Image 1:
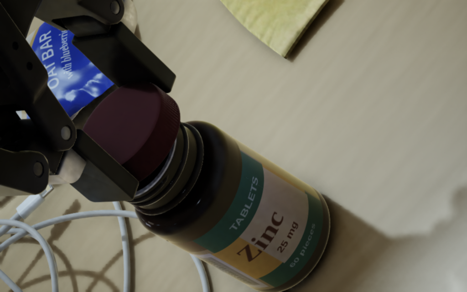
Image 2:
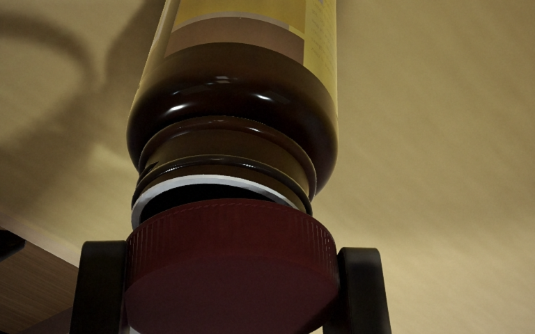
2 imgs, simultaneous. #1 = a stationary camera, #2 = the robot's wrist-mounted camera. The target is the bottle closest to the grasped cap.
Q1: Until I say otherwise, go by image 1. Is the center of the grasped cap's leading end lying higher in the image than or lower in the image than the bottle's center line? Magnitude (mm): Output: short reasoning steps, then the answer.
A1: Leading end at [137, 141], bottle at [140, 153]
Gap along the axis ≈ 4.3 mm
Pushed straight on, it lands at [145, 146]
Its miss has a component of 8.5 px up in the image
Scale that way ≈ 2.71 px/mm
Offset = 8.5 / 2.71 = 3.1 mm
=> higher, 3.1 mm
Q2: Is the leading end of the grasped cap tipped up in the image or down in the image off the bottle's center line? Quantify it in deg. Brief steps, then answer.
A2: Leading end at [137, 141]
10 mm back along its center line: [119, 127]
If it were straight, that would be at [118, 130]
The difference has a component of 3.4 px up in the image
At about 2.75 px/mm, that's 3.4 / 2.75 = 1.2 mm
Its tail end leans asin(1.2 / 10) = 7° that way, so its leading end points down in the image
=> down, 7 deg
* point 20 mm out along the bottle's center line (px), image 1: [102, 131]
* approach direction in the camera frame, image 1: [0.65, 0.41, 0.64]
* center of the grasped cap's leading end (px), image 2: [230, 259]
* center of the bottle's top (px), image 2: [219, 234]
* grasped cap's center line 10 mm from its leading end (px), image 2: [231, 307]
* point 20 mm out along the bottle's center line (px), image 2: [206, 329]
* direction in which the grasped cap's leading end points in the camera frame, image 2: [-0.06, -0.78, 0.62]
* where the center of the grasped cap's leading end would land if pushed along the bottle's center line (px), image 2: [232, 240]
